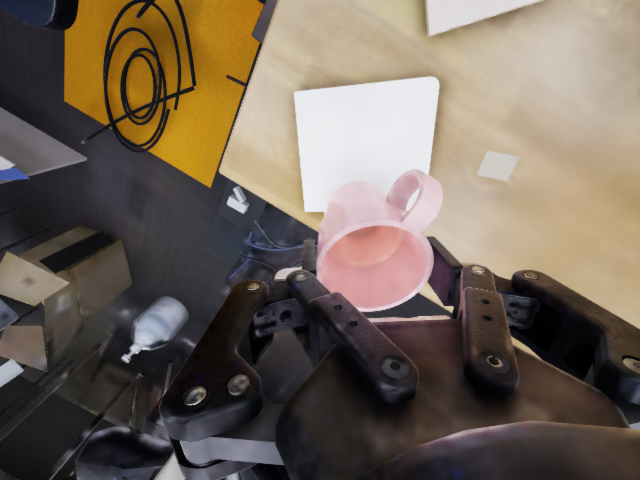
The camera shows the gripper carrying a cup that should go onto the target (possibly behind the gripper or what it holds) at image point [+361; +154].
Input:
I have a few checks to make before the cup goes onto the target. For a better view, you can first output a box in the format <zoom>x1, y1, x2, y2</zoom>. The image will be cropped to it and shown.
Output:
<zoom>210, 0, 600, 390</zoom>
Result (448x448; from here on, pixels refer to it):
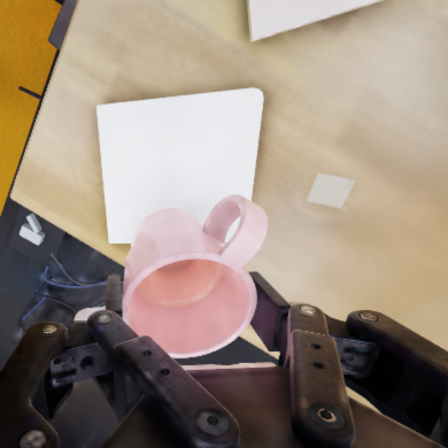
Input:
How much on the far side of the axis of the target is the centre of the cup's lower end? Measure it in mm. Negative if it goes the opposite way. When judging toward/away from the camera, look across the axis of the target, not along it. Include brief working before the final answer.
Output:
Leading end at (169, 242), target at (174, 177)
Gap along the axis ≈ 26.4 mm
Pushed straight on, it lands at (173, 227)
Its miss has a component of 48.0 px to the far side
Scale that way ≈ 1.48 px/mm
Offset = 48.0 / 1.48 = 32.4 mm
=> 32.4
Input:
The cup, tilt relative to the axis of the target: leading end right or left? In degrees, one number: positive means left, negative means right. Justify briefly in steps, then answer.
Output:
Leading end at (169, 242)
50 mm back along its center line: (182, 291)
If it were straight, that would be at (157, 283)
The difference has a component of 26.5 px right
At about 2.04 px/mm, that's 26.5 / 2.04 = 13.0 mm
Its back end leans asin(13.0 / 50) = 15° that way, so its leading end points left
=> 15
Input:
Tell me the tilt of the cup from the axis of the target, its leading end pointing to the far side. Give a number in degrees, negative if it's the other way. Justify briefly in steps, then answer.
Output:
Leading end at (169, 242)
50 mm back along its center line: (182, 291)
If it were straight, that would be at (157, 283)
The difference has a component of 1.9 px to the far side
At about 1.74 px/mm, that's 1.9 / 1.74 = 1.1 mm
Its back end leans asin(1.1 / 50) = 1° that way, so its leading end points to the near side
=> -1
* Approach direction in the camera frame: [0.22, -0.48, 0.85]
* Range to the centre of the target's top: 22.3 cm
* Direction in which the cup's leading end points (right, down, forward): [-0.03, -0.56, 0.83]
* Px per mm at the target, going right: 1.6
